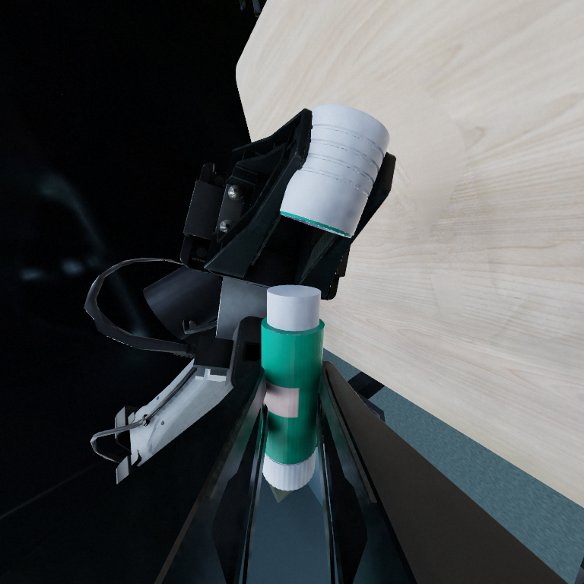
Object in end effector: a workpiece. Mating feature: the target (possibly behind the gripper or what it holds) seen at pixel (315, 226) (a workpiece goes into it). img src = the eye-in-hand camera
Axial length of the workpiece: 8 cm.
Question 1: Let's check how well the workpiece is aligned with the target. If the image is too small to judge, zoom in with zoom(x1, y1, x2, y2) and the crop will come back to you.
zoom(130, 160, 440, 470)
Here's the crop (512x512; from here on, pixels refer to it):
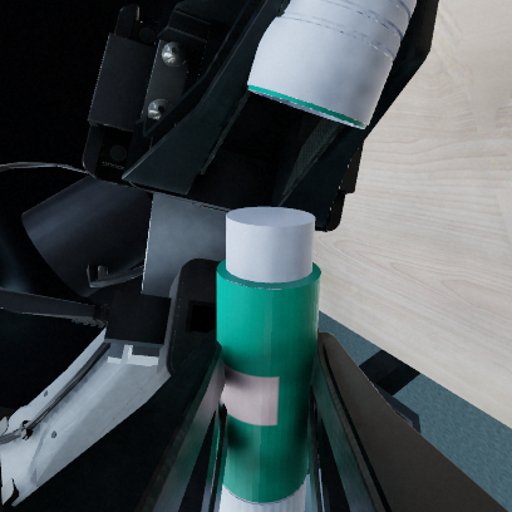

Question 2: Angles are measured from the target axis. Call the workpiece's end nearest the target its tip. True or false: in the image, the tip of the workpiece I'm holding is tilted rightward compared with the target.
False

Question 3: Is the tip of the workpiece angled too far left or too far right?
Too far left

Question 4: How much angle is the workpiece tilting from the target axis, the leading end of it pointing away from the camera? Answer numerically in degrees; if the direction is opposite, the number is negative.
+1

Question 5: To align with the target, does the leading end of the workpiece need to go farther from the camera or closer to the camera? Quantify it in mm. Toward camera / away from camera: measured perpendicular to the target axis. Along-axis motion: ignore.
Hard to tell from this view: somewhere between 9.0 mm closer and 22.0 mm farther. I'd look again from closer, or from another side.
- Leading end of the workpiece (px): (270, 215)
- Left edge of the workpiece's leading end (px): (226, 213)
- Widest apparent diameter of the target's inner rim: 109 px
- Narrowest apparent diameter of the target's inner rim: 4 px
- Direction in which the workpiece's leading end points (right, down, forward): [0.03, -0.97, -0.23]

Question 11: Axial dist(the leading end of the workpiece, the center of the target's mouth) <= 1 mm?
No
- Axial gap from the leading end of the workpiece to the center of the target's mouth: 23.9 mm
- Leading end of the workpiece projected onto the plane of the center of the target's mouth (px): (306, 110)
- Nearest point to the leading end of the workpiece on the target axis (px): (268, 220)
